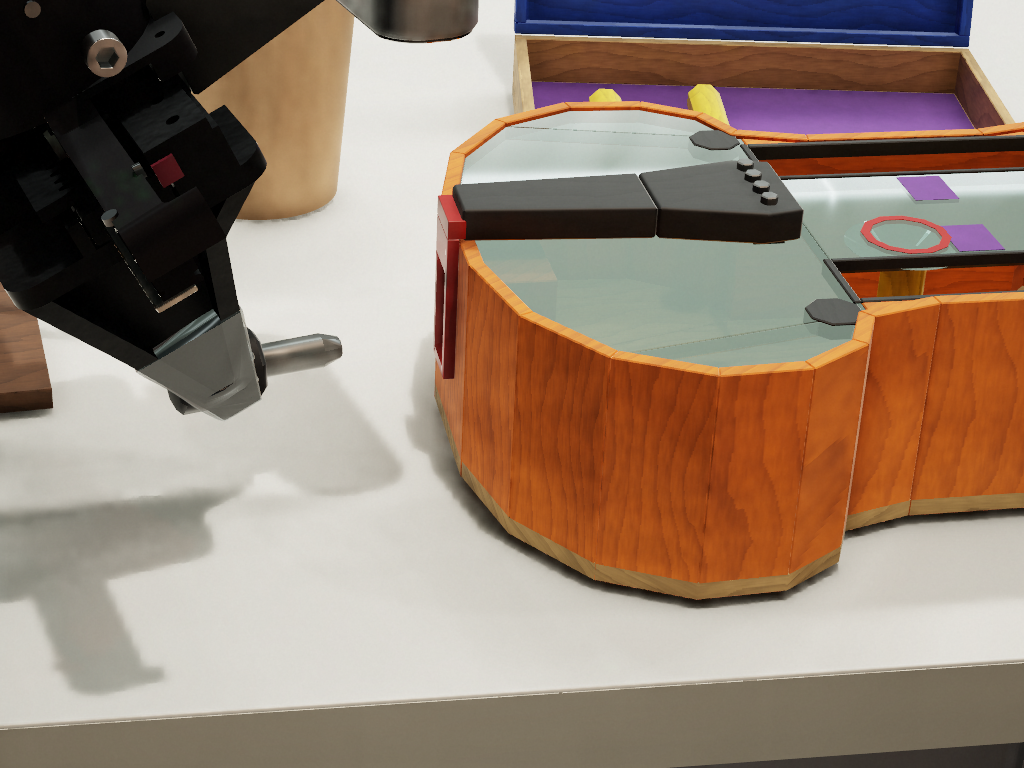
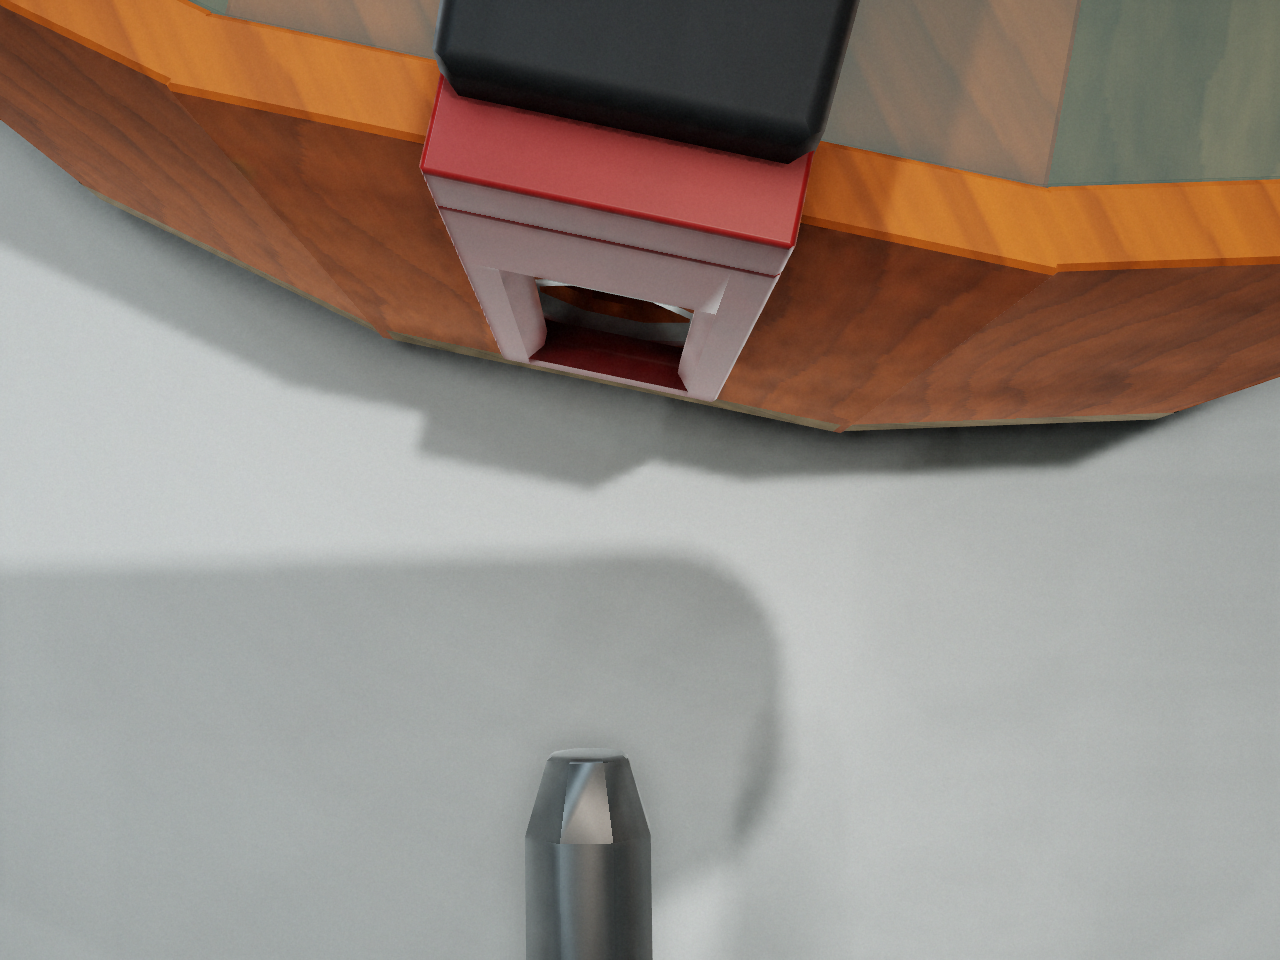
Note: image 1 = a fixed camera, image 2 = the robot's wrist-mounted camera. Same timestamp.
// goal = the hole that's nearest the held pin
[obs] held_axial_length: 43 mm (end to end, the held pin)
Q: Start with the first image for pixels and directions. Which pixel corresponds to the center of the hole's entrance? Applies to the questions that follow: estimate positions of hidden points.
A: (439, 309)

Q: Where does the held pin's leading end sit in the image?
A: (339, 346)

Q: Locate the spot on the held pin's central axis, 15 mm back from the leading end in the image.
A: (281, 357)

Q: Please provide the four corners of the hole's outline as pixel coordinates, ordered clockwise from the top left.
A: (437, 256), (444, 273), (442, 362), (435, 343)

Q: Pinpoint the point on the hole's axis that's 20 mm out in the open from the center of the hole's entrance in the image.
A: (360, 313)

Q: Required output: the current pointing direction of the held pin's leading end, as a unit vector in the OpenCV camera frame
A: [0.92, -0.19, 0.35]

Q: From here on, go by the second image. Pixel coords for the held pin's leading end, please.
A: (587, 752)

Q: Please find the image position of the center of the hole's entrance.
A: (606, 337)

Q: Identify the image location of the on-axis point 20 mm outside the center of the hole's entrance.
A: (540, 658)

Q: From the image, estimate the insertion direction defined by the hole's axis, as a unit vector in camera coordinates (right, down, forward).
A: [0.20, -0.98, 0.09]

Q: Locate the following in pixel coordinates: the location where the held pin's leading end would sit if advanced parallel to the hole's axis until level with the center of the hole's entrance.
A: (664, 368)

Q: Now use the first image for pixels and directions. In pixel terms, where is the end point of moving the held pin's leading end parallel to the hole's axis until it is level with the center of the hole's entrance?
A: (441, 340)

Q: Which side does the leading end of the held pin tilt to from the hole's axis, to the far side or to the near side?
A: Far side

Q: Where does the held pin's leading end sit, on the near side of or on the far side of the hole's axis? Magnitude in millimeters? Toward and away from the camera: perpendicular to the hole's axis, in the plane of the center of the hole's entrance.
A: 0.2 mm to the near side

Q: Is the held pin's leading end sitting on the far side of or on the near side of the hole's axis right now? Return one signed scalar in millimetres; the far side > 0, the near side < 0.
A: -0.2

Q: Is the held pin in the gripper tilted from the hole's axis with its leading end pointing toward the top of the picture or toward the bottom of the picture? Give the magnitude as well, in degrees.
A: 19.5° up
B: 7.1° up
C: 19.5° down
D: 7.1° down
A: B

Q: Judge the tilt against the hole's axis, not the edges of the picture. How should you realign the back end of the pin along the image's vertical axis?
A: Tilt it up

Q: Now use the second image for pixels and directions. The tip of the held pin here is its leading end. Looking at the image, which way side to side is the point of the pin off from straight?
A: Left
